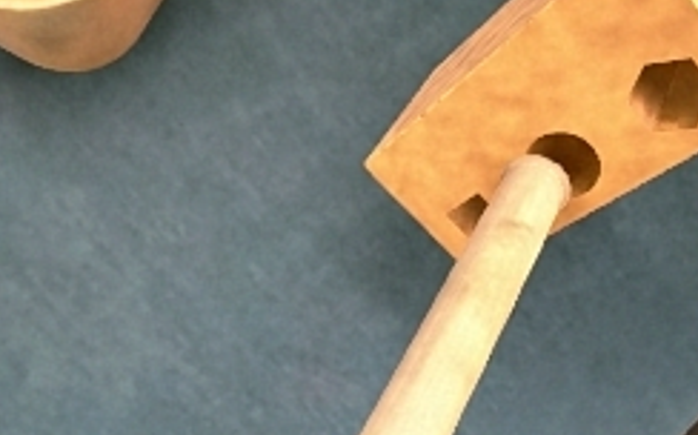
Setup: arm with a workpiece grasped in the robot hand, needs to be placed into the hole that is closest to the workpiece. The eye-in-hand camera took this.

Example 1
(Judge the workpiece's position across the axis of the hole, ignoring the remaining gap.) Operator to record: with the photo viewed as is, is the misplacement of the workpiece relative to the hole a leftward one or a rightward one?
Leftward

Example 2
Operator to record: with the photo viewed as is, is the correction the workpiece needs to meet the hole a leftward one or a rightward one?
Rightward

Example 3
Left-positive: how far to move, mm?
-4 mm

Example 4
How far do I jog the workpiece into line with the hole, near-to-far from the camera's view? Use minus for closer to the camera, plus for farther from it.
-7 mm

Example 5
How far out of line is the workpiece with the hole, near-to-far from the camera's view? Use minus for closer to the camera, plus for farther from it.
+7 mm

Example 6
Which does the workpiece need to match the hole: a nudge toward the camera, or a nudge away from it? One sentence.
It needs a nudge toward the camera.
